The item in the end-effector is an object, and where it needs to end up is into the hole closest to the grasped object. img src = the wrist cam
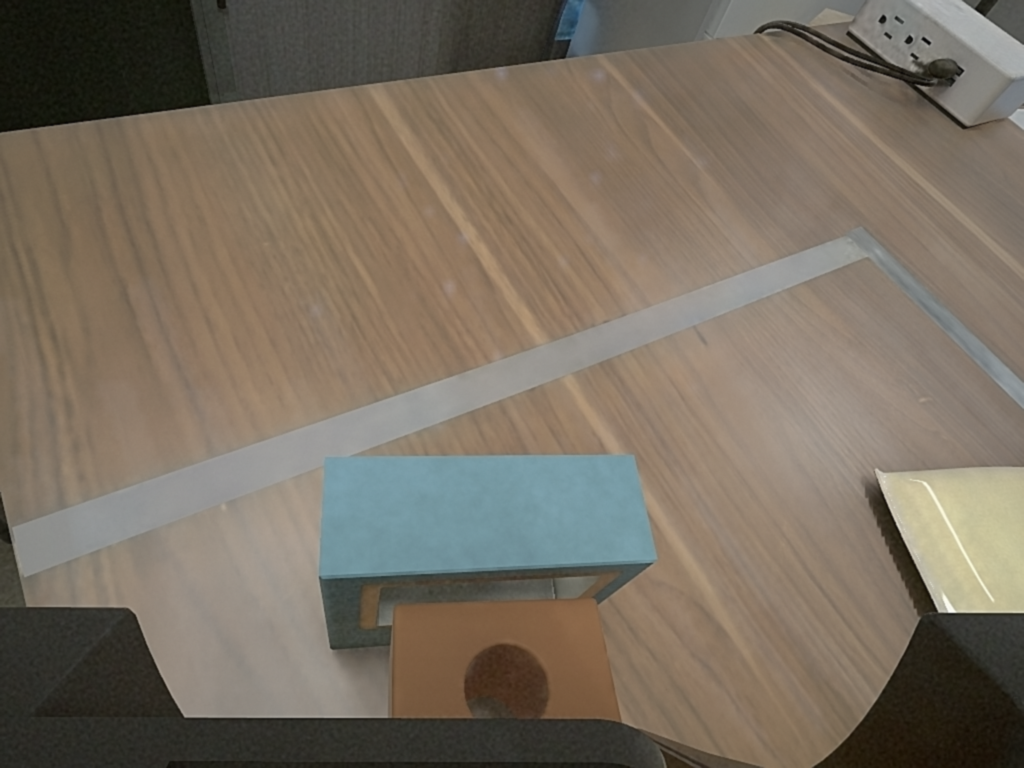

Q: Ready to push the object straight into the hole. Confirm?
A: Not yet. Tilt the object's rear end 12° away from the camera, pivoting on its leading end. Then guide it straight in.
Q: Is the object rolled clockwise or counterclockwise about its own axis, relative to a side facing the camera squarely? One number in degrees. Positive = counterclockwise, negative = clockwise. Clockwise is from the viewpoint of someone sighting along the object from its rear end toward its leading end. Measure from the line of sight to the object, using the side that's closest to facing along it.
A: -10
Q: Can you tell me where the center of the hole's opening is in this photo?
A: x=482, y=602
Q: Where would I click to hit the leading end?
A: x=487, y=631
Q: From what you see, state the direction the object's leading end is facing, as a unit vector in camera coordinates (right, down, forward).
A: [-0.11, -0.73, 0.68]
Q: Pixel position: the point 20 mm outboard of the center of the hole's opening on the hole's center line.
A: x=488, y=679
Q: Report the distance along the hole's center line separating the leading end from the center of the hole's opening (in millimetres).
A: 7.7
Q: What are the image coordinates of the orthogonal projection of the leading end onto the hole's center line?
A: x=484, y=631
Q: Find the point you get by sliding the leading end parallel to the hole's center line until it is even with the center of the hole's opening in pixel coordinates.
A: x=485, y=602
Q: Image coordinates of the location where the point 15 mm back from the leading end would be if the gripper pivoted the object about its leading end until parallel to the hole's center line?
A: x=492, y=690
